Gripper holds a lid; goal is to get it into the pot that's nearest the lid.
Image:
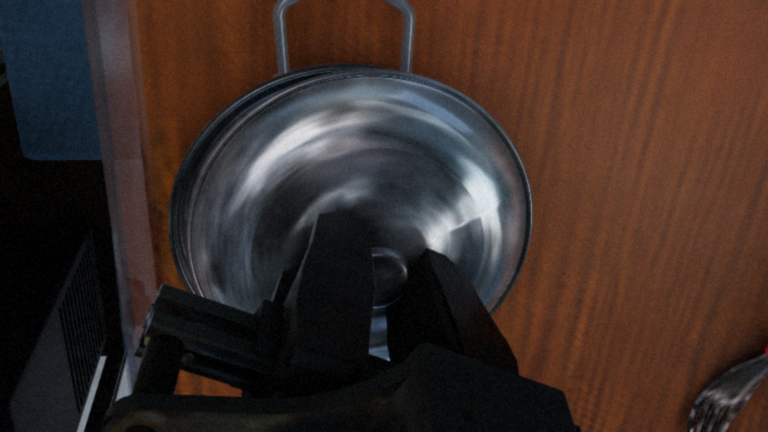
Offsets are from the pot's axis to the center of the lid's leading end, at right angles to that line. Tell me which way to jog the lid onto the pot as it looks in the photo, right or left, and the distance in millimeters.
Left, 5 millimeters

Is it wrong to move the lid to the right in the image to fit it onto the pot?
Yes

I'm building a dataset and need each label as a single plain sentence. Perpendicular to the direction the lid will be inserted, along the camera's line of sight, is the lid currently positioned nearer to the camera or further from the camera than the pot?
It is positioned nearer to the camera.

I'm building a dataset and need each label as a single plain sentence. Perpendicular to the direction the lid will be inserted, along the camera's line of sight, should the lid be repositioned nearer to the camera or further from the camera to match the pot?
It should be repositioned further from the camera.

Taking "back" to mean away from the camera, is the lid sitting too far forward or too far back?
too far forward
